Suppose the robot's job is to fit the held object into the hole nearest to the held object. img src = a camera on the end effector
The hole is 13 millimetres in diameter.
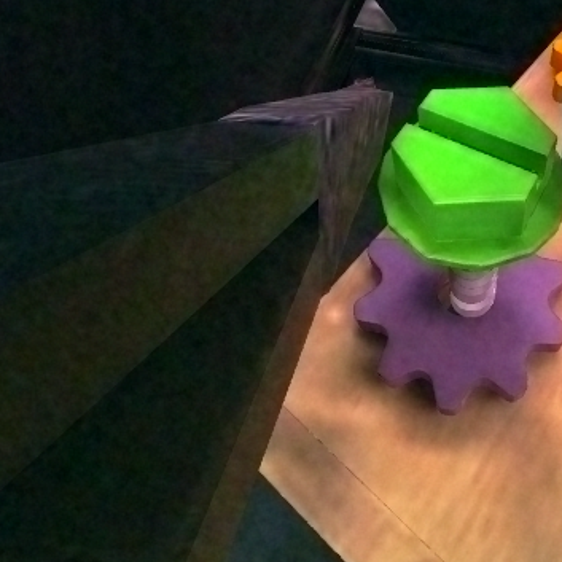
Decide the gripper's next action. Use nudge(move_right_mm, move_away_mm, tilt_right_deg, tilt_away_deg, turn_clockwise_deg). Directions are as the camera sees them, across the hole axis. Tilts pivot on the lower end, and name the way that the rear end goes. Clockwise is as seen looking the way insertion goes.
nudge(-2.2, 3.1, 0, -5, 0)
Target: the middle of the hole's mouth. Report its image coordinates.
(463, 288)
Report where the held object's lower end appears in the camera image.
(472, 296)
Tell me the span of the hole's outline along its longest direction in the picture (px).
54 px
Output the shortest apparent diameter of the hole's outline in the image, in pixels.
52 px
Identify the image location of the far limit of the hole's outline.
(464, 261)
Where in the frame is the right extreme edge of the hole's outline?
(490, 288)
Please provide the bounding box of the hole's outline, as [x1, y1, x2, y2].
[436, 262, 490, 315]
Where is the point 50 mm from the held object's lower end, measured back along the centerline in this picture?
(474, 176)
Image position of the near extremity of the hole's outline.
(462, 315)
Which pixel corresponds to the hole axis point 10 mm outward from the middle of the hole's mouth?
(463, 273)
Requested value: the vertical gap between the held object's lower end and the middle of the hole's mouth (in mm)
3 mm
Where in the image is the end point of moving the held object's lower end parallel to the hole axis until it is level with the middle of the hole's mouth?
(472, 300)
